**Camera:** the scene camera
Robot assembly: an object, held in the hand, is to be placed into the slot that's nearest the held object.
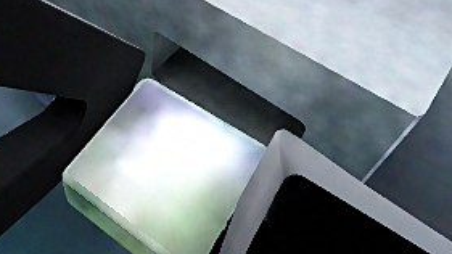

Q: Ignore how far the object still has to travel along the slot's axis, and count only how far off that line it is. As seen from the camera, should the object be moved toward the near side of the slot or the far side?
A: near
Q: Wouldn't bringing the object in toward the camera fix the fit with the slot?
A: Yes
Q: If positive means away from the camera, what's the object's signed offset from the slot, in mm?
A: +4.1 mm
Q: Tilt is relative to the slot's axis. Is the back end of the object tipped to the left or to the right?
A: right
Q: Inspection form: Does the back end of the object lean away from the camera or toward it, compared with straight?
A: The back end leans 2° toward the camera.
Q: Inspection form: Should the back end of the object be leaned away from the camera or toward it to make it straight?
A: The back end should be leaned 2° away from the camera.
